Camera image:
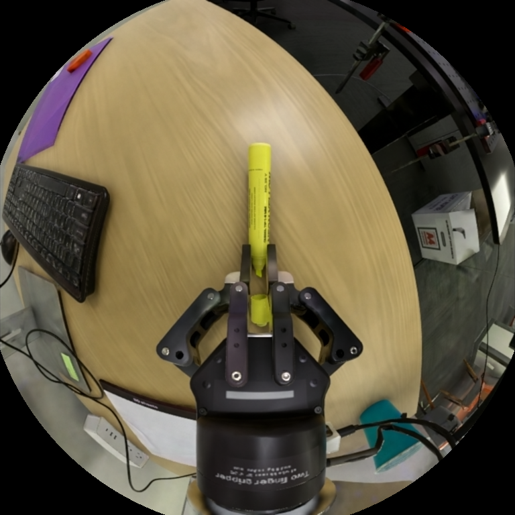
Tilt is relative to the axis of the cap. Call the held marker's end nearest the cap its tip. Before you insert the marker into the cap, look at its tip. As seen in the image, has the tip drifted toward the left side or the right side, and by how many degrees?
The left side, 5 degrees
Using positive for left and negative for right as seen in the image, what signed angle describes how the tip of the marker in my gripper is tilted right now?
5°
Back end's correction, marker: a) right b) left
b
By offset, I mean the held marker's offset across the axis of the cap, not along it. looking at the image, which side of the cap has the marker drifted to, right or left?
right
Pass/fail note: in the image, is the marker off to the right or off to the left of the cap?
Off to the right
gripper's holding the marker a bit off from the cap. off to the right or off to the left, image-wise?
to the right
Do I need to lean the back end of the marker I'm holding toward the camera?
No.
